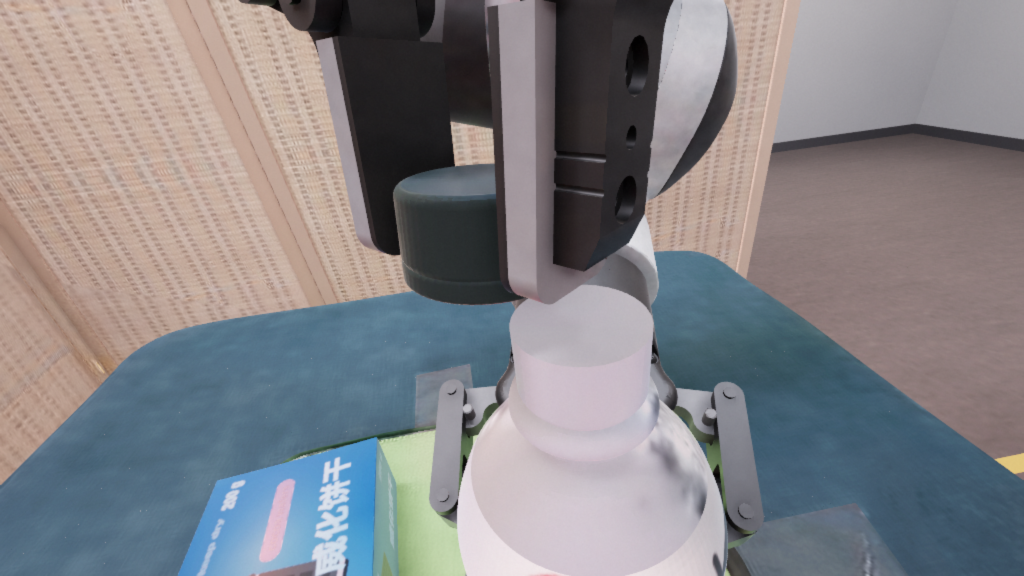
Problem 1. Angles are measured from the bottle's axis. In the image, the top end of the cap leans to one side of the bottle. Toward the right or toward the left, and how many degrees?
Toward the right, 2.8°

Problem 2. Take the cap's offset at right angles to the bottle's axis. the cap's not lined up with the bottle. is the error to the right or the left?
to the left

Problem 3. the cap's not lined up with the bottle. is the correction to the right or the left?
to the right

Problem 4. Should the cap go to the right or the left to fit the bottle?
It should go to the right.

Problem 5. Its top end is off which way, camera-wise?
Away from the camera.

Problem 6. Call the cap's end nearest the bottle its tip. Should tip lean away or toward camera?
away

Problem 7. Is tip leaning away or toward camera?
toward

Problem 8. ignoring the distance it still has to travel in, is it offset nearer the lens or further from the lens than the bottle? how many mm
further from the lens, 6.5 mm

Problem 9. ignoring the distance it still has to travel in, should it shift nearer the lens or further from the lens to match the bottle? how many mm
nearer the lens, 6.5 mm

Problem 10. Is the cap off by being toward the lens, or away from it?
Away from the lens, 6.5 mm.
